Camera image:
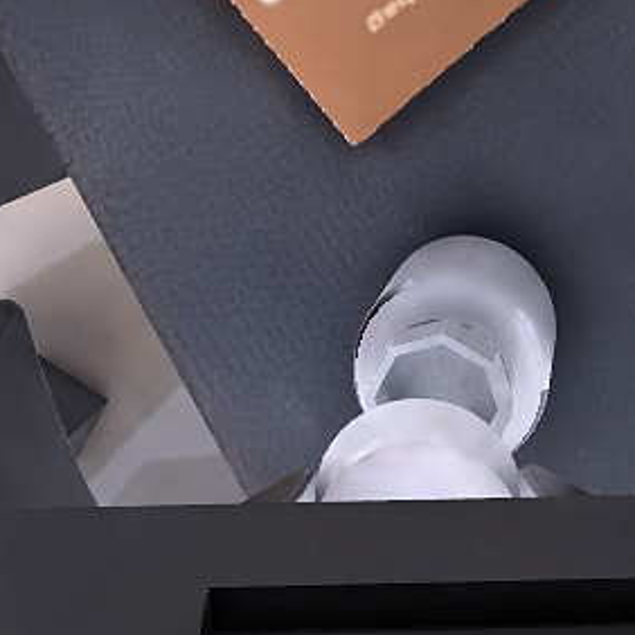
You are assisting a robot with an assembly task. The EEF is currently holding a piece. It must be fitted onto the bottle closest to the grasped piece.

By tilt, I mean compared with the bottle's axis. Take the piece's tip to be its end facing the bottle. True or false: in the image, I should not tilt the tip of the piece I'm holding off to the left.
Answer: True
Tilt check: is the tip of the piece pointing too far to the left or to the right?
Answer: left
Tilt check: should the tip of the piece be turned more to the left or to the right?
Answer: right
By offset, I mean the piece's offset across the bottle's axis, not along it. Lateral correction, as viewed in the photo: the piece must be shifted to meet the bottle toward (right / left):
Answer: Left
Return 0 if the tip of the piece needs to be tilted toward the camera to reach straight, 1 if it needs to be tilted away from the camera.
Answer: 1
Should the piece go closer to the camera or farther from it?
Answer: Closer
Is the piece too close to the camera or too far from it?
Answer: Too far
